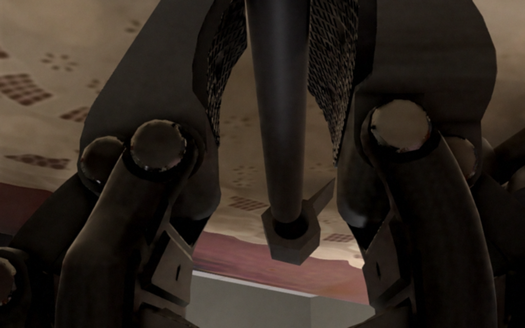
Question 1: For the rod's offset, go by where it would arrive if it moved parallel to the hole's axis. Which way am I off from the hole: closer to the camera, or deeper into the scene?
Deeper into the scene.
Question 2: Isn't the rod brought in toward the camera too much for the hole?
No
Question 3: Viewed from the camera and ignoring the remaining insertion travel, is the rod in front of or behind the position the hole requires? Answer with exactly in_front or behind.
behind
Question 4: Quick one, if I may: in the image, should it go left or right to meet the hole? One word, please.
right
